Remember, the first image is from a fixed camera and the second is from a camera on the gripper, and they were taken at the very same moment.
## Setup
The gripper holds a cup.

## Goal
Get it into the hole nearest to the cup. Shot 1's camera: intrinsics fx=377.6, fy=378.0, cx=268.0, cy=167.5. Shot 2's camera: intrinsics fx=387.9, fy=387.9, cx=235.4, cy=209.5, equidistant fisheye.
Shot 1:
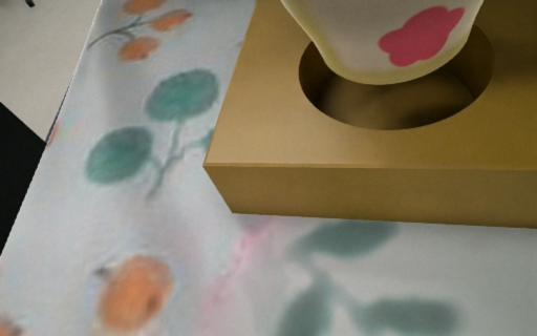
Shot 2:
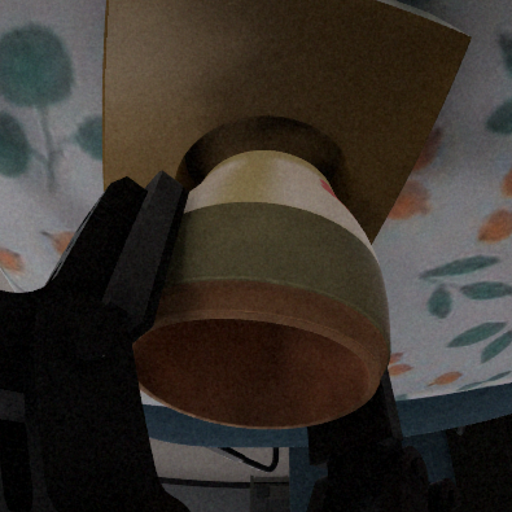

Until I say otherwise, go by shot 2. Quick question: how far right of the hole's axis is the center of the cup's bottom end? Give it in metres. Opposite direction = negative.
0.0005
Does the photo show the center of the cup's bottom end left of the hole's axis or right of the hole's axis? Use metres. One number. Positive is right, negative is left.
0.0005
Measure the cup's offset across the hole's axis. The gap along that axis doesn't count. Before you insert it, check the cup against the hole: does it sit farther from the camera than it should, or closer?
Closer
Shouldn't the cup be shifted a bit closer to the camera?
No
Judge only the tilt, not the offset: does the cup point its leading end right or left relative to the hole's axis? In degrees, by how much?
right, 5°
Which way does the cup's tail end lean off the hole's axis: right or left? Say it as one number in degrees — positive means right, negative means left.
-5
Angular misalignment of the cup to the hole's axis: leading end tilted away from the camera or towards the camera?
away
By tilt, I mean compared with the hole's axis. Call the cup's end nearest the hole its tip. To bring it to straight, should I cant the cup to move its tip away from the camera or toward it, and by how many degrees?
Tip toward the camera, 2°
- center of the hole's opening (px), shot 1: (389, 59)
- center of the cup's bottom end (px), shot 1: (391, 36)
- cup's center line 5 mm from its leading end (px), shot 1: (389, 21)
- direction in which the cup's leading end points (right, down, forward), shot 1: [0.31, 0.57, 0.76]
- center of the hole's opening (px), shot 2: (264, 197)
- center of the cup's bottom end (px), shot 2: (266, 208)
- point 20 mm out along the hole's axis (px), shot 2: (266, 243)
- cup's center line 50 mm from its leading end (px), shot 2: (250, 362)
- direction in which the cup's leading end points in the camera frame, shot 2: [0.12, -0.62, 0.77]
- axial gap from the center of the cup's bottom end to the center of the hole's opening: 0.0070 m
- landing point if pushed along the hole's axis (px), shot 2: (265, 194)
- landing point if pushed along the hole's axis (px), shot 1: (390, 56)
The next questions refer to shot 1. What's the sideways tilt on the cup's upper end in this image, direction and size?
Left, 5°
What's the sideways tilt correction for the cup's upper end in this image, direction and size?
Right, 5°
